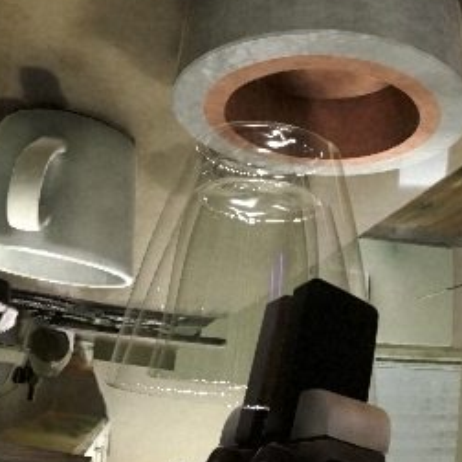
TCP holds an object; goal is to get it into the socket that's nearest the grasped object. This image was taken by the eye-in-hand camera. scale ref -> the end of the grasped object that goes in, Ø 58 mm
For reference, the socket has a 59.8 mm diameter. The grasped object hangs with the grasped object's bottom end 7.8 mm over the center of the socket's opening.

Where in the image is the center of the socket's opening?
(321, 121)

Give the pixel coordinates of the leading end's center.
(264, 151)

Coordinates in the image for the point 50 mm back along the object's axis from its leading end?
(251, 311)

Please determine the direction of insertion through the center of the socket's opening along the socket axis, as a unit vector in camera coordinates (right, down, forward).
[0.10, -0.93, 0.35]

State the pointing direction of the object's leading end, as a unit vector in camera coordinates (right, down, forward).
[0.09, -0.93, 0.35]

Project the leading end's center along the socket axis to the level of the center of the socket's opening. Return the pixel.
(266, 128)

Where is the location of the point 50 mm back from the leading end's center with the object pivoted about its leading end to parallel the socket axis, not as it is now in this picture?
(250, 311)

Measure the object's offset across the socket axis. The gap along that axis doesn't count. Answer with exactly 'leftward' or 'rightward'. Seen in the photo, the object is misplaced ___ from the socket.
leftward

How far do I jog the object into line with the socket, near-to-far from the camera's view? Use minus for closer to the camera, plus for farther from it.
-7.8 mm

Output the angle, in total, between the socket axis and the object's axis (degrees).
0°
